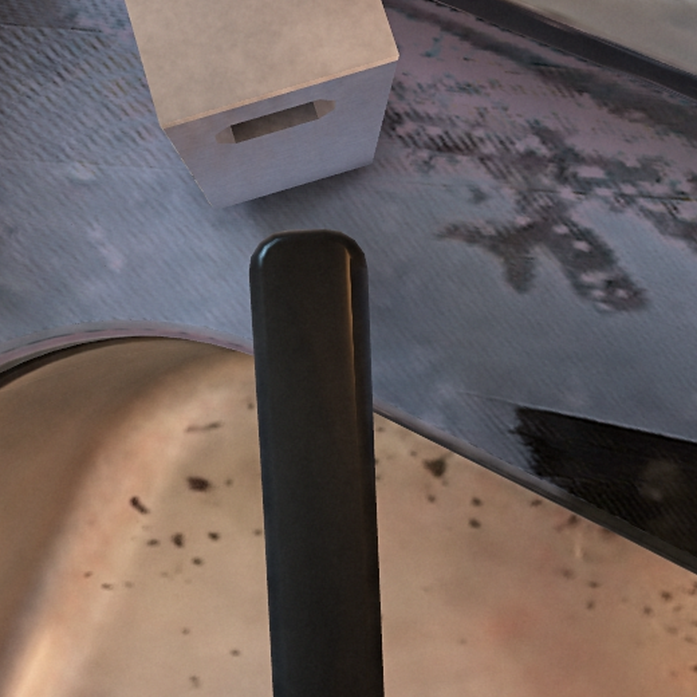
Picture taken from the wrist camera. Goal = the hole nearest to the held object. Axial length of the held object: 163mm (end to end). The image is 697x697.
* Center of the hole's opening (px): [275, 122]
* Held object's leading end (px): [305, 232]
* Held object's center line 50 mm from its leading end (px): [321, 583]
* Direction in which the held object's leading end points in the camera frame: [-0.04, -0.97, 0.26]
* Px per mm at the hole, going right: 6.5
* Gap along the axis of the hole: 17.7 mm
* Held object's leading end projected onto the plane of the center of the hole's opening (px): [272, 123]
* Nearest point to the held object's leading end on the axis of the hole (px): [308, 230]
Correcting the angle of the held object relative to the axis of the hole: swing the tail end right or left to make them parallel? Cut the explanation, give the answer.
Right
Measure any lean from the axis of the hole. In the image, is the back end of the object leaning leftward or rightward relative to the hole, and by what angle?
Leftward, 14°
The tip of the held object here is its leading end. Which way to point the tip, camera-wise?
Toward the camera.
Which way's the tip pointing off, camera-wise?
Away from the camera.
